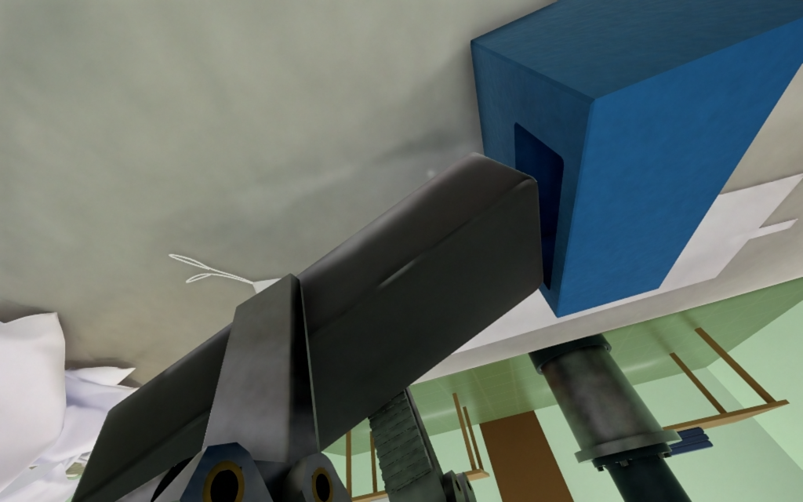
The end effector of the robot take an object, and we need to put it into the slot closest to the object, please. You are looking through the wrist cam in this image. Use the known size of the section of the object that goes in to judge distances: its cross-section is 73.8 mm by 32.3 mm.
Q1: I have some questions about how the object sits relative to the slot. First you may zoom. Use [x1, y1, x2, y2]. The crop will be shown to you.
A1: [290, 90, 640, 440]
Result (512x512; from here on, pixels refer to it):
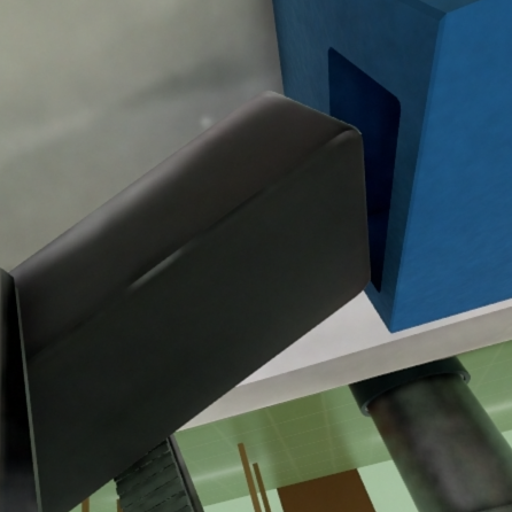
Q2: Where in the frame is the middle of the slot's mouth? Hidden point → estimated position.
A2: [356, 183]
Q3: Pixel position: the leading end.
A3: [329, 193]
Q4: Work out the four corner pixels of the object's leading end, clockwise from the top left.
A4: [276, 86], [365, 125], [373, 281], [310, 231]
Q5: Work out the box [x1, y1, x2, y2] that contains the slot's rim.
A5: [327, 40, 401, 295]
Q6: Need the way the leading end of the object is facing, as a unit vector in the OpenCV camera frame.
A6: [0.81, -0.58, 0.04]
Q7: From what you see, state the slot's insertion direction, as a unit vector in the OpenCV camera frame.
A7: [0.93, -0.33, -0.14]
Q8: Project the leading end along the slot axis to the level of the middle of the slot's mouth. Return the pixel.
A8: [357, 183]
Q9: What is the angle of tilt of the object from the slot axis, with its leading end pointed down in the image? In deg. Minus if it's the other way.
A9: -17
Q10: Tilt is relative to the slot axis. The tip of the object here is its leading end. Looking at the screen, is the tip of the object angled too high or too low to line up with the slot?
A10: Too high
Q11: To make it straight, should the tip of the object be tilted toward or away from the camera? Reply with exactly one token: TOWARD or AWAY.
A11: TOWARD
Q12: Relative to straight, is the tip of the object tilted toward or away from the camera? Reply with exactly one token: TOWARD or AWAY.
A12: AWAY
